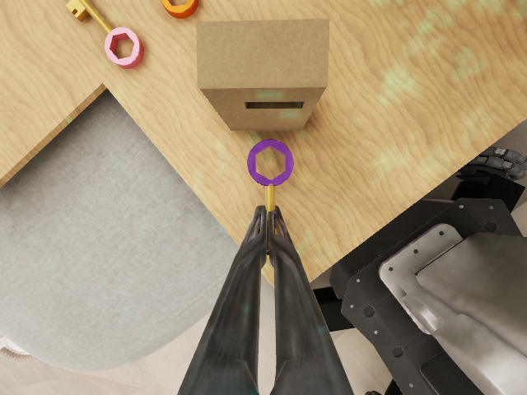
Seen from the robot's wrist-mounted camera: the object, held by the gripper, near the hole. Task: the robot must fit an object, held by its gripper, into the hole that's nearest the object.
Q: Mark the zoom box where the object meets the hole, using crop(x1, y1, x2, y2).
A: crop(190, 70, 360, 240)
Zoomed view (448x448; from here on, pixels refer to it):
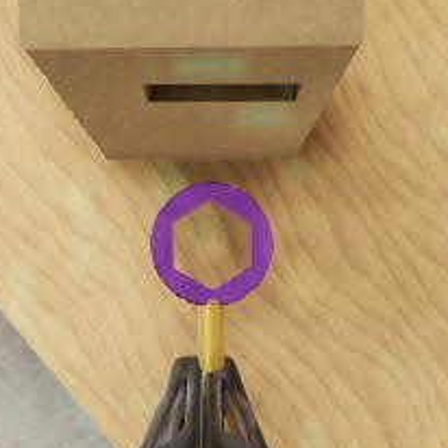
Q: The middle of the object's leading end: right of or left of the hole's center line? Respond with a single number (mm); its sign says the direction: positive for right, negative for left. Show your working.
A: Leading end at x=211, y=185, hole at x=221, y=93
Gap along the axis ≈ 12.6 mm
Pushed straight in, it lands at x=211, y=113
Its miss has a component of 9.6 px left
Scale that way ≈ 5.9 px/mm
Offset = 9.6 / 5.9 = 1.6 mm
So: -1.6
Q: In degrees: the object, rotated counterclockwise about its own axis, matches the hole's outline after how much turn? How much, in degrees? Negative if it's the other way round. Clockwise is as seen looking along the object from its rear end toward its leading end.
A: 7
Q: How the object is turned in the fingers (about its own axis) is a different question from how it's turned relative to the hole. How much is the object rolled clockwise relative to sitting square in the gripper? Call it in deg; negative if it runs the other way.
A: 7
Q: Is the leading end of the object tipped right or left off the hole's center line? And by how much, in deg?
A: 0 degrees
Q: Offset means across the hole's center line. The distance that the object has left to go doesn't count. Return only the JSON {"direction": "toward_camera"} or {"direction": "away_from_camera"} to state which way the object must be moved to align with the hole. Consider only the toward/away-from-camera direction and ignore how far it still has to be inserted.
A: {"direction": "toward_camera"}
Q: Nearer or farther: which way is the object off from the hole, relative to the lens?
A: Farther
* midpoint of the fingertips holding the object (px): x=211, y=363
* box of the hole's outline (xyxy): [142, 83, 302, 102]
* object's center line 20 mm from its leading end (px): x=211, y=295
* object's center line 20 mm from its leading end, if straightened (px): x=210, y=295
